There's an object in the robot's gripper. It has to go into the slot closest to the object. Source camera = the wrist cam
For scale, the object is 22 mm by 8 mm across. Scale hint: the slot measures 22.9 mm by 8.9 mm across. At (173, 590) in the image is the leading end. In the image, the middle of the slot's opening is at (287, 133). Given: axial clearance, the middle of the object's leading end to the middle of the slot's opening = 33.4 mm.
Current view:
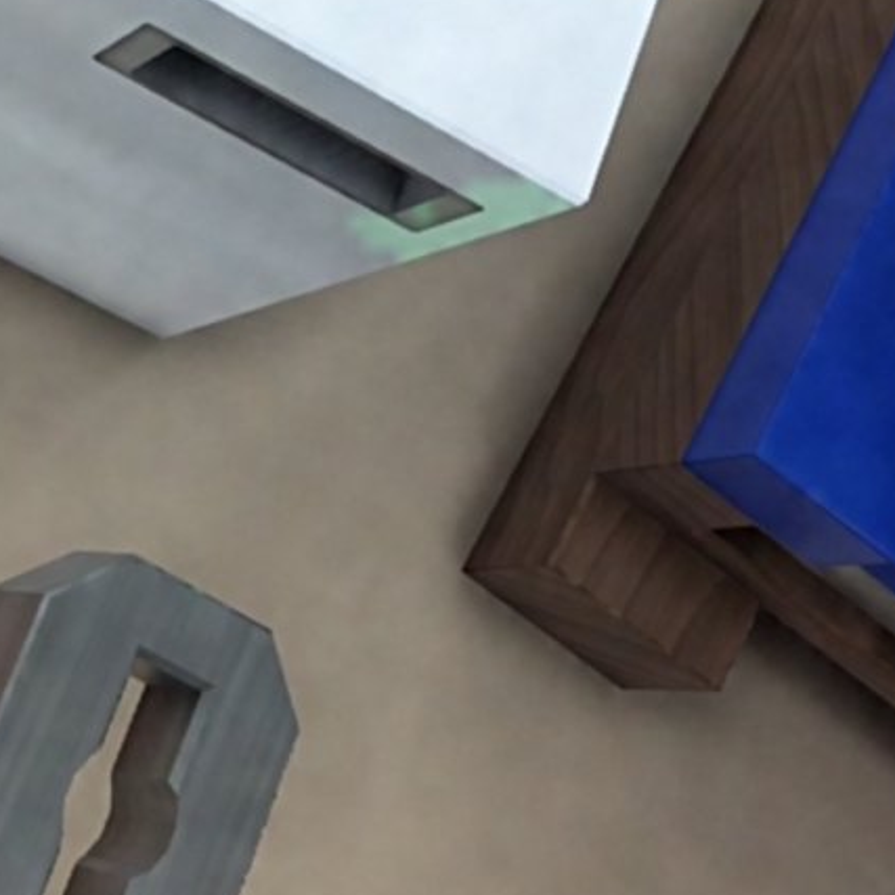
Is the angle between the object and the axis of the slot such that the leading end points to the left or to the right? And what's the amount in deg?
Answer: 0.3° right

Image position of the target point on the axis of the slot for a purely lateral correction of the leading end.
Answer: (114, 567)

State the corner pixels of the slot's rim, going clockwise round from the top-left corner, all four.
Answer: (127, 72), (175, 44), (448, 194), (391, 215)

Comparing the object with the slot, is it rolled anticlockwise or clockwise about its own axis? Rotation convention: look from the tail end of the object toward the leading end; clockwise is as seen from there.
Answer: clockwise

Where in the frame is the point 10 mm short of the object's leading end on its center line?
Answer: (117, 732)

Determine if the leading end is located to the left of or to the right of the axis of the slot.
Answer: right

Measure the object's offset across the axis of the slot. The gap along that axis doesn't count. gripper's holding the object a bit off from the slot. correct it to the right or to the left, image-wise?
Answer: to the left

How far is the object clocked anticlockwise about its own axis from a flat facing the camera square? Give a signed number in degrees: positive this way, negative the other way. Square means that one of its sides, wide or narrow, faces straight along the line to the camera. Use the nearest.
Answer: -32.0

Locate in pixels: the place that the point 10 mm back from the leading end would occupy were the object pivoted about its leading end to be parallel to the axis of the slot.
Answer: (117, 733)

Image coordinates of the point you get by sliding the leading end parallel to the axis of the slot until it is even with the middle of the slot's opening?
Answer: (342, 154)
